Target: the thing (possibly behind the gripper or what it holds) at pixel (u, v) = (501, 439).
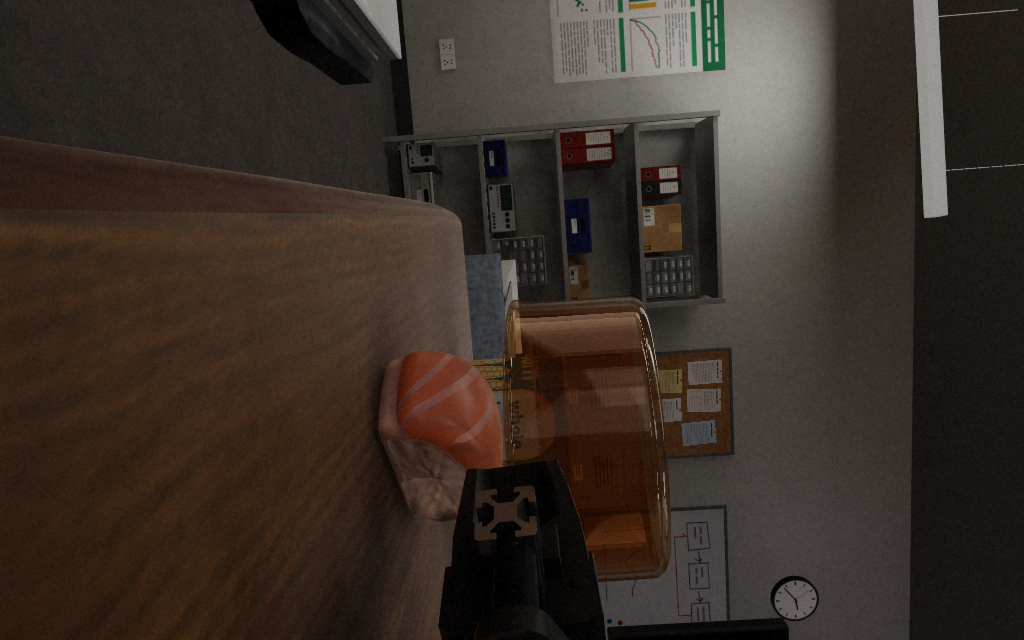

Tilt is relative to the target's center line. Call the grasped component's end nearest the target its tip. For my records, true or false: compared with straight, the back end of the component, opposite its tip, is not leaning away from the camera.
True
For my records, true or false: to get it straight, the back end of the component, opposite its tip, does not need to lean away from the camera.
False
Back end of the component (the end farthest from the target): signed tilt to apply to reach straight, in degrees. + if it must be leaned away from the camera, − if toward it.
5°
